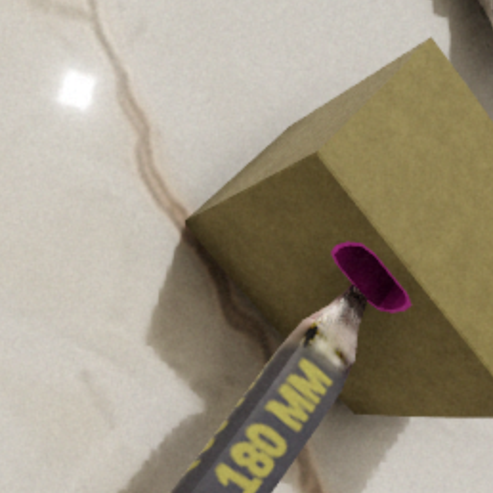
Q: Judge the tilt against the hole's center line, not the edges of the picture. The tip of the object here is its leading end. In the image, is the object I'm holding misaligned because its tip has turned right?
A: No

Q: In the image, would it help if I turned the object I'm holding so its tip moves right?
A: Yes

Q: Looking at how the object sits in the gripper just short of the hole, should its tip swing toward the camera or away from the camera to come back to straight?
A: Its tip should swing 2° away from the camera.

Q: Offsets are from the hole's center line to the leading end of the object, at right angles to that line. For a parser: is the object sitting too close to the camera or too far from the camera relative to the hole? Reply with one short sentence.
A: It is too far from the camera.

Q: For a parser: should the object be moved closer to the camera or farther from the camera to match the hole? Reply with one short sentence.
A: It should be moved closer to the camera.
